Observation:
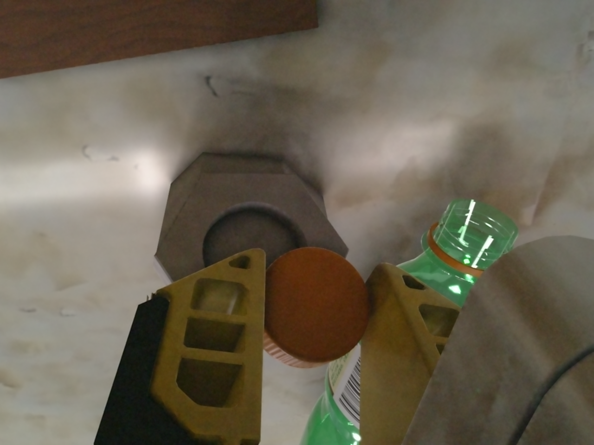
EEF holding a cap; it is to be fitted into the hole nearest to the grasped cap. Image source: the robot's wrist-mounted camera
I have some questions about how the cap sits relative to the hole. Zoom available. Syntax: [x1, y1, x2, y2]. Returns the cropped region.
[80, 85, 440, 445]
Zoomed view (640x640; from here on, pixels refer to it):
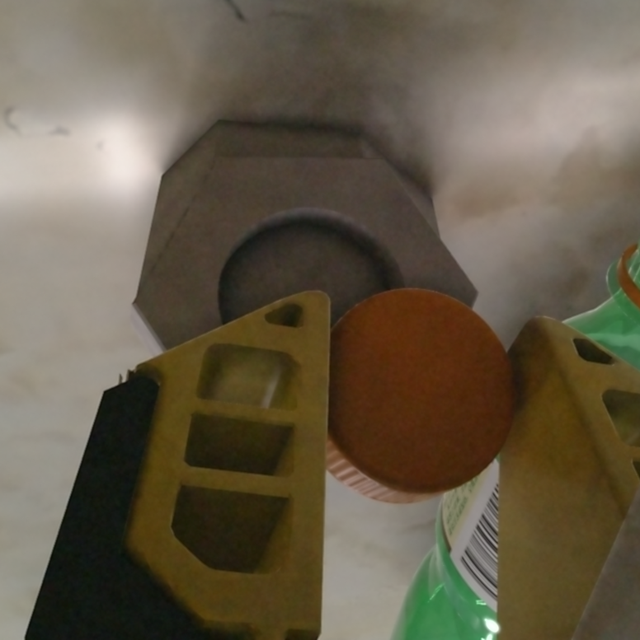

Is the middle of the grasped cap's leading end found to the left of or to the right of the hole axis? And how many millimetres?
11.4 mm right

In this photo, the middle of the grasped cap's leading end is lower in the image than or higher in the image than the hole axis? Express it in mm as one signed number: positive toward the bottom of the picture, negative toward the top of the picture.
18.5

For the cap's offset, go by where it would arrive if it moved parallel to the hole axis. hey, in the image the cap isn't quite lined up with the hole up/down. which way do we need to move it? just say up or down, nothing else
up

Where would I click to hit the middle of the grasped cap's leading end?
[397, 402]

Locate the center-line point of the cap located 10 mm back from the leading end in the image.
[415, 389]

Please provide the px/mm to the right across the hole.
6.0

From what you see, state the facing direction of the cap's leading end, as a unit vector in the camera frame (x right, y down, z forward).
[-0.24, 0.33, 0.91]

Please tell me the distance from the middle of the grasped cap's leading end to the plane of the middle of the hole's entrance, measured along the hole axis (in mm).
9.5

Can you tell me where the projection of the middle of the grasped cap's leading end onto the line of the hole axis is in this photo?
[326, 280]

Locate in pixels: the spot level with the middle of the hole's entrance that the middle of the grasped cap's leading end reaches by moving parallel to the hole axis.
[381, 412]

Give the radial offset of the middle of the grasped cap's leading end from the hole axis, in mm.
21.8
